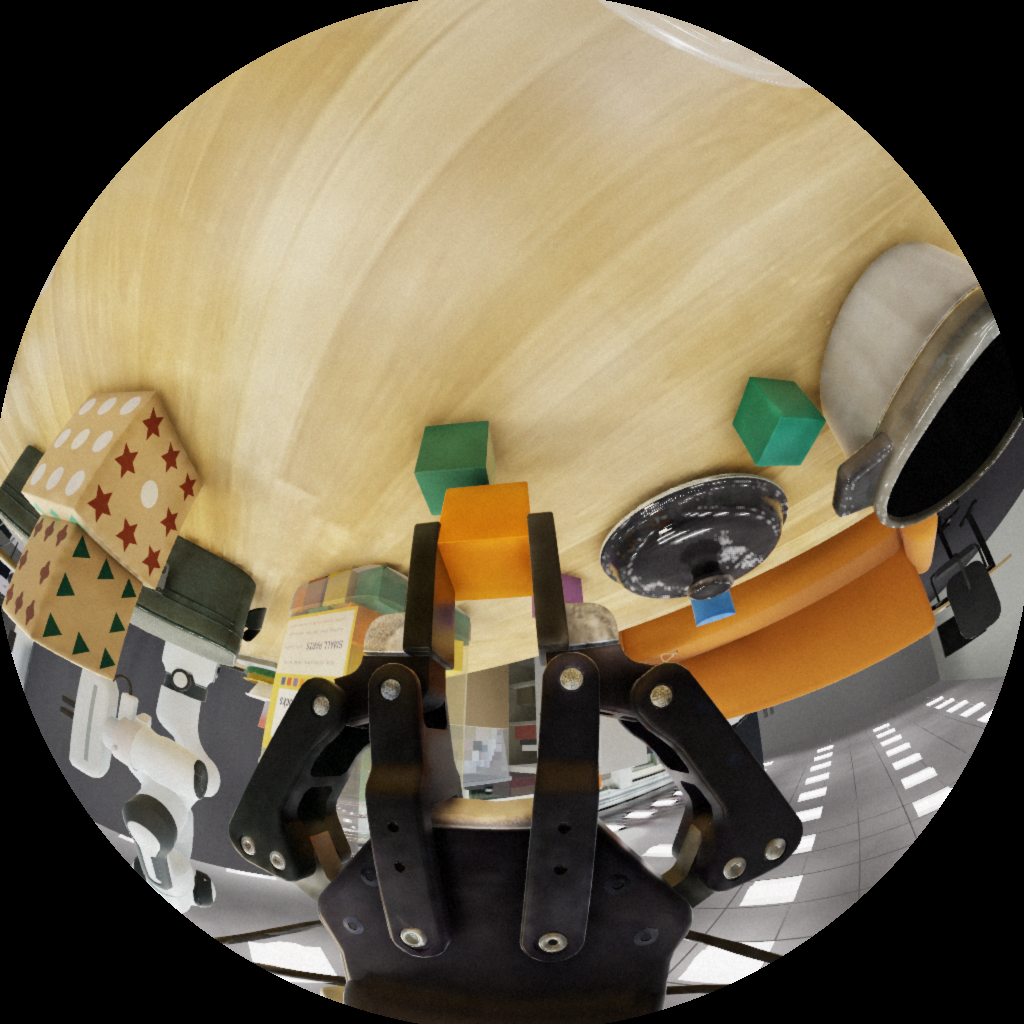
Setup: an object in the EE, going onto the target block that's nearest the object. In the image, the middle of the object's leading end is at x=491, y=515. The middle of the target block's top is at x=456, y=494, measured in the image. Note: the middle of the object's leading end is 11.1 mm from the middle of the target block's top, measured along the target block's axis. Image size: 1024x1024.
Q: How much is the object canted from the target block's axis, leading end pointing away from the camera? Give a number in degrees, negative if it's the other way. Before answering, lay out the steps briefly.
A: Leading end at x=491, y=515
20 mm back along its center line: x=490, y=558
If it were straight, that would be at x=490, y=567
The difference has a component of 7.5 px nearer to the camera
At about 1.58 px/mm, that's 7.5 / 1.58 = 4.7 mm
Its rear end leans asin(4.7 / 20) = 14° that way, so its leading end points further from the camera
Answer: 14
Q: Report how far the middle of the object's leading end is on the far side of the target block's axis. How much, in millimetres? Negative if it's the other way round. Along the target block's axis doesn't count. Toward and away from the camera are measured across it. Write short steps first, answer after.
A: Leading end at x=491, y=515, target block at x=456, y=494
Gap along the axis ≈ 11.1 mm
Pushed straight on, it lands at x=492, y=490
Its miss has a component of 6.5 px nearer to the camera
Scale that way ≈ 1.77 px/mm
Offset = 6.5 / 1.77 = 3.7 mm
Answer: -3.7
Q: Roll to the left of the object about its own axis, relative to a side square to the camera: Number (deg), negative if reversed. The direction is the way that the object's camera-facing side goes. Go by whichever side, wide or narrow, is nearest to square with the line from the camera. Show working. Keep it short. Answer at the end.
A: Across its leading end, its midline runs from x=454, y=518 to x=530, y=512
Square to the camera, that would run from x=453, y=513 to x=530, y=517
So it's rolled about 10° to the left
Answer: 10
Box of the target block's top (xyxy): [412, 467, 495, 516]
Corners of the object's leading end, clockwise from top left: x=446, y=488, x=527, y=480, x=533, y=539, x=461, y=545
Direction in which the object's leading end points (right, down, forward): [-0.01, -0.64, 0.77]
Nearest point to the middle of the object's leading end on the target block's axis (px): x=453, y=518
